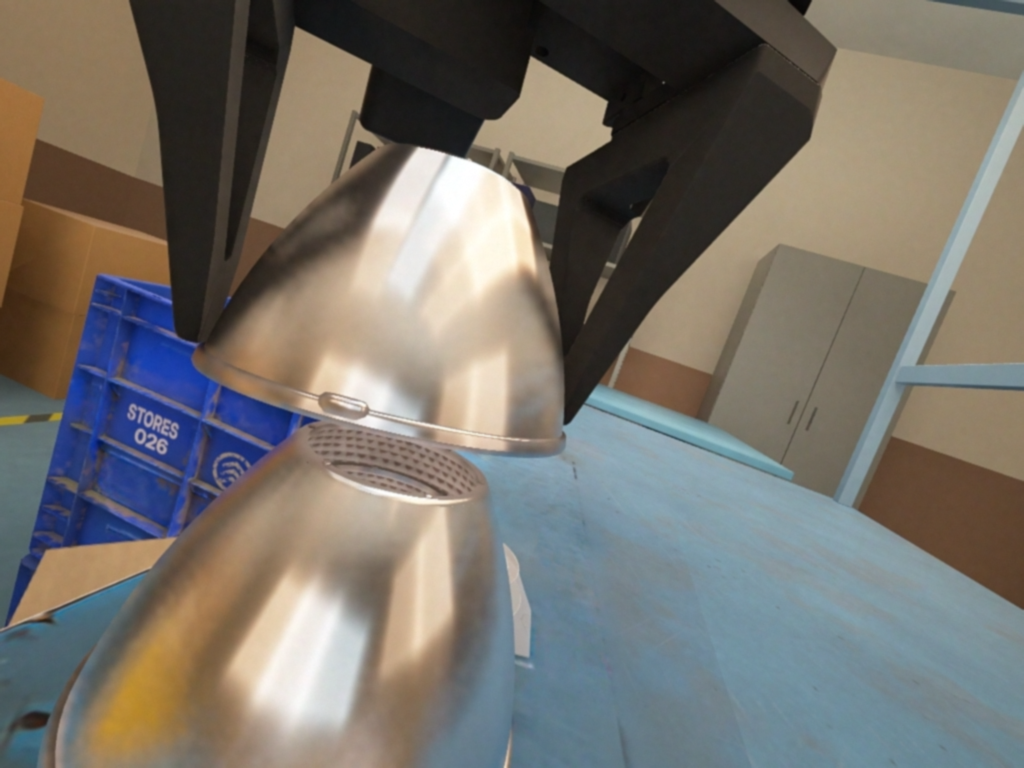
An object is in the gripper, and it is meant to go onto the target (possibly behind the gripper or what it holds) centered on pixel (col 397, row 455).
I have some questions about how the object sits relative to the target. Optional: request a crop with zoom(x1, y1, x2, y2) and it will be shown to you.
zoom(90, 120, 630, 660)
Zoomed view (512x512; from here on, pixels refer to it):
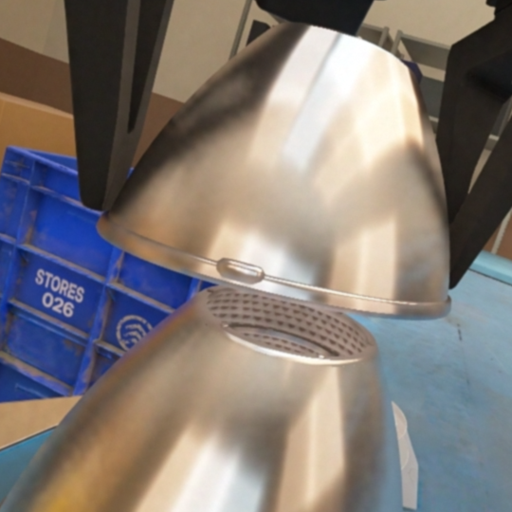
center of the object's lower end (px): [291, 265]

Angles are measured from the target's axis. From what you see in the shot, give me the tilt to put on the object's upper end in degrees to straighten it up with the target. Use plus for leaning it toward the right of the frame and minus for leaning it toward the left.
3°
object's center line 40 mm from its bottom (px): [339, 84]

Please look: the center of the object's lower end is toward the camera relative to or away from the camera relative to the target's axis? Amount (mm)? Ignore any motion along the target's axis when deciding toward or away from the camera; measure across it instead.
away, 19.9 mm

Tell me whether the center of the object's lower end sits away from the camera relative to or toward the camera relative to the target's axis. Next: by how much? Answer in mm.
away, 19.9 mm
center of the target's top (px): [291, 317]

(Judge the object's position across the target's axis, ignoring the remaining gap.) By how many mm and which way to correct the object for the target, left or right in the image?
3.2 mm right
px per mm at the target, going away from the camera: 1.8

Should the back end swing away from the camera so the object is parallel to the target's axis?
no
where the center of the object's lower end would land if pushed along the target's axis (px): [284, 285]
